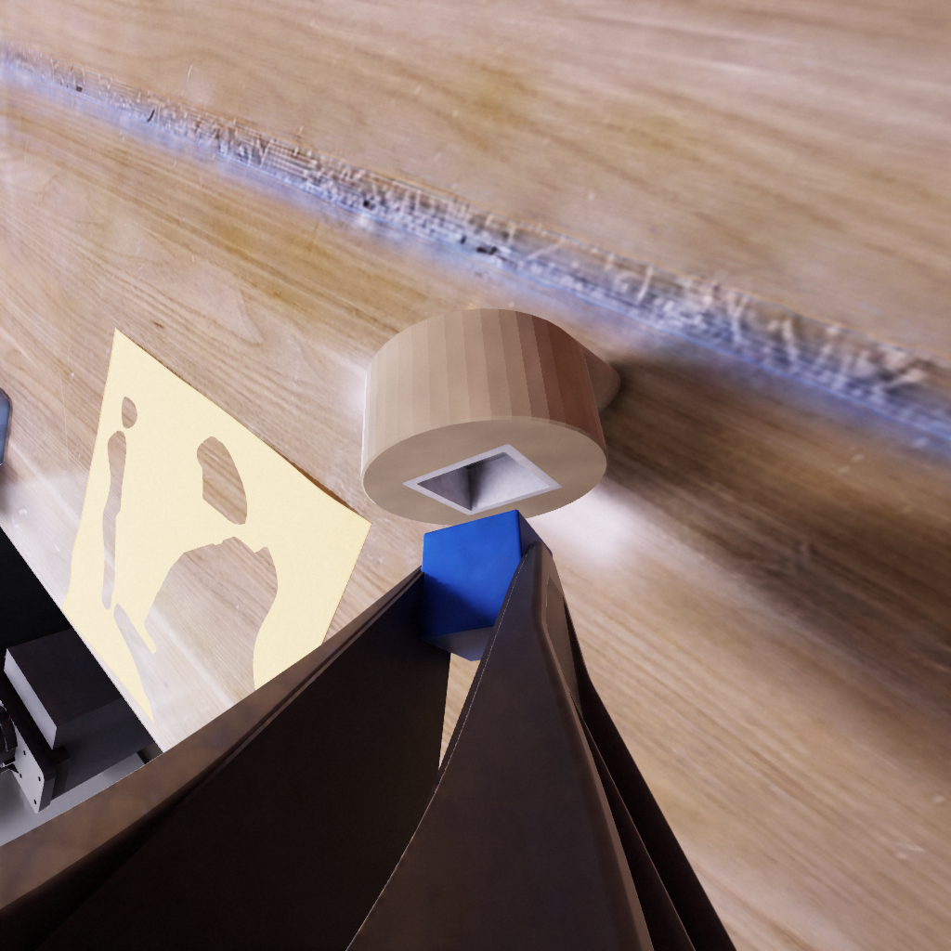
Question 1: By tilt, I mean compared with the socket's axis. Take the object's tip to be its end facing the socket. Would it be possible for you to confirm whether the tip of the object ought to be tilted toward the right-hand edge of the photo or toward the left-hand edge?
It ought to be tilted toward the left-hand edge.
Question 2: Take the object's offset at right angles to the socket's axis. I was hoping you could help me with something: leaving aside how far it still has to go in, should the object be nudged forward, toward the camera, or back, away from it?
back
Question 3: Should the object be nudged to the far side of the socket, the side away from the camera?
Yes
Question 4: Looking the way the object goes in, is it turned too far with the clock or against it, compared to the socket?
With it
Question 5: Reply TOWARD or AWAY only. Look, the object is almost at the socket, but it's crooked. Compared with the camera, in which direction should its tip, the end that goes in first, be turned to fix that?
TOWARD
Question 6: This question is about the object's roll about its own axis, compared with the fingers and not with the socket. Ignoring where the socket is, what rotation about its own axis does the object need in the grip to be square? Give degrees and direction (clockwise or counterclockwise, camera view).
3.2° clockwise
